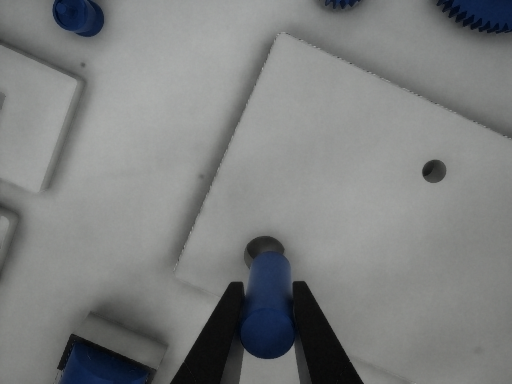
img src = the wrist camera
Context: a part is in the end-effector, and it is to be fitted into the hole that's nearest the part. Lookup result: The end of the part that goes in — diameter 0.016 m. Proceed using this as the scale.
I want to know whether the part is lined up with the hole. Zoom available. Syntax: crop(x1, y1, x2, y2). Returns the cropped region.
crop(180, 220, 320, 360)
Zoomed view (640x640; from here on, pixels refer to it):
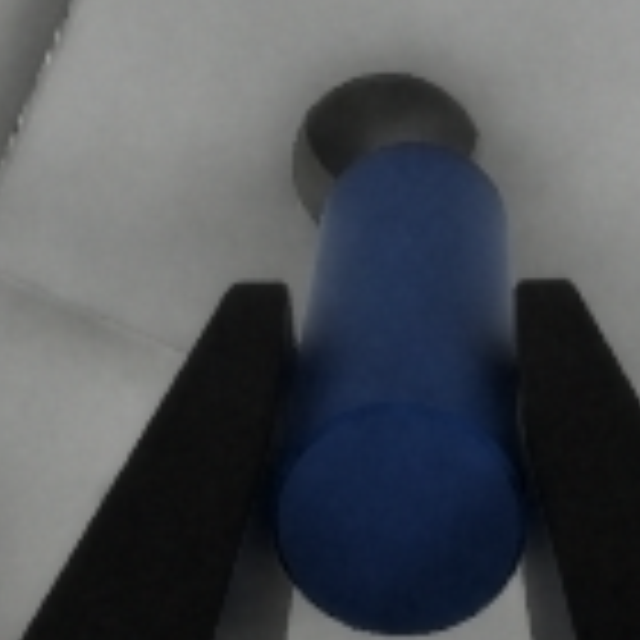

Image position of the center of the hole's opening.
(388, 165)

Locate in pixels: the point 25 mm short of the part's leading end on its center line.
(408, 350)

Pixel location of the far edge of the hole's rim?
(382, 255)

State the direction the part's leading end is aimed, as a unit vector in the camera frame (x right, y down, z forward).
[0.05, -0.19, 0.98]

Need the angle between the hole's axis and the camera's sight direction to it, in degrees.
19.9

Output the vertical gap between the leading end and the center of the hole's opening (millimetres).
5.6

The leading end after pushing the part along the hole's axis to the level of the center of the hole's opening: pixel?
(415, 204)

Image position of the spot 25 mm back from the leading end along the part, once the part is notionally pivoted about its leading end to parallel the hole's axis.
(409, 354)

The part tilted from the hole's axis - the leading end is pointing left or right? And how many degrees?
0.2 deg right

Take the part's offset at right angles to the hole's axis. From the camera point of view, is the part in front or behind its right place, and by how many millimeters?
Behind, 3.5 mm

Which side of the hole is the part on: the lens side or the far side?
the far side

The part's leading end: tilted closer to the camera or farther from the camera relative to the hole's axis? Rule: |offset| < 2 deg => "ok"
ok

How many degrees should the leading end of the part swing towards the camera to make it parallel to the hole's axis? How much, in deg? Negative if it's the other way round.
+0.6

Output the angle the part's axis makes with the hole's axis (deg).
0.7
